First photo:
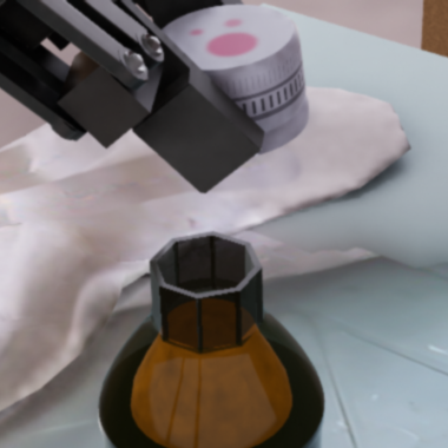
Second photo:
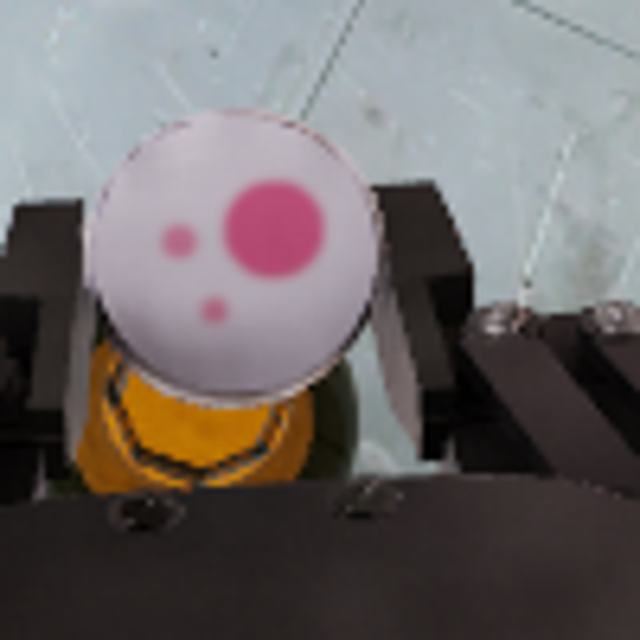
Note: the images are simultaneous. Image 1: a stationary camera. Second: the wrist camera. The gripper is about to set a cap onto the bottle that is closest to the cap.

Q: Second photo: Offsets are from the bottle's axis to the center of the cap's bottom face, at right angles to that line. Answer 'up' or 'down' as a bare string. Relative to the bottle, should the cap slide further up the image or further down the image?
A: down

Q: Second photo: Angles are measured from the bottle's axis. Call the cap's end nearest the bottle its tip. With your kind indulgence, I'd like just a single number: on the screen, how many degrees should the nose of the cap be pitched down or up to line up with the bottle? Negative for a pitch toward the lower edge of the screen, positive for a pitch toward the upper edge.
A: -5.6°

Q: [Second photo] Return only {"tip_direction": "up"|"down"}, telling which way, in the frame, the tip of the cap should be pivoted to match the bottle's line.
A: {"tip_direction": "down"}

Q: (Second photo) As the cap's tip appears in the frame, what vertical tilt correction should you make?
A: Tip tilted down

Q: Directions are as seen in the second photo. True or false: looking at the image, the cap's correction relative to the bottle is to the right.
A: False

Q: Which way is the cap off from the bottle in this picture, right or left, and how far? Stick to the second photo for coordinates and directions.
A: Right, 2 mm
